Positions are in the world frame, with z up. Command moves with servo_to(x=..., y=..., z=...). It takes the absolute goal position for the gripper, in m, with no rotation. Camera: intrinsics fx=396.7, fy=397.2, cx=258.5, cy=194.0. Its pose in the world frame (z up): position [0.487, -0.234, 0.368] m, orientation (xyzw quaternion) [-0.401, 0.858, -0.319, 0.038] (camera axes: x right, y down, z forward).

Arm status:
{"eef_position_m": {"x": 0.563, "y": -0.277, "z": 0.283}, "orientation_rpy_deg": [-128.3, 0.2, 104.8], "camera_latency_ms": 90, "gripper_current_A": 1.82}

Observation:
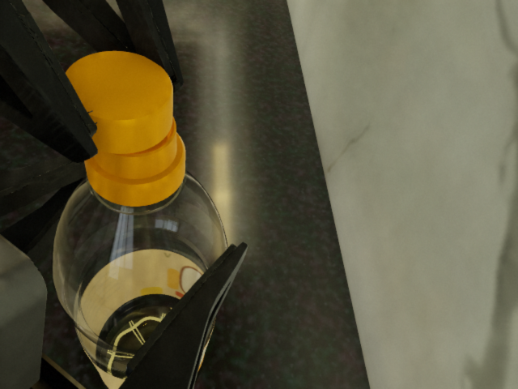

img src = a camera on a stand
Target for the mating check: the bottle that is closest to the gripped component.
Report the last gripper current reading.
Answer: 1.82 A

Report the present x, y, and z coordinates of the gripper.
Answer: {"x": 0.563, "y": -0.277, "z": 0.283}

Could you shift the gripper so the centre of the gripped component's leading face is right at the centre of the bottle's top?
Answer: servo_to(x=0.560, y=-0.279, z=0.281)
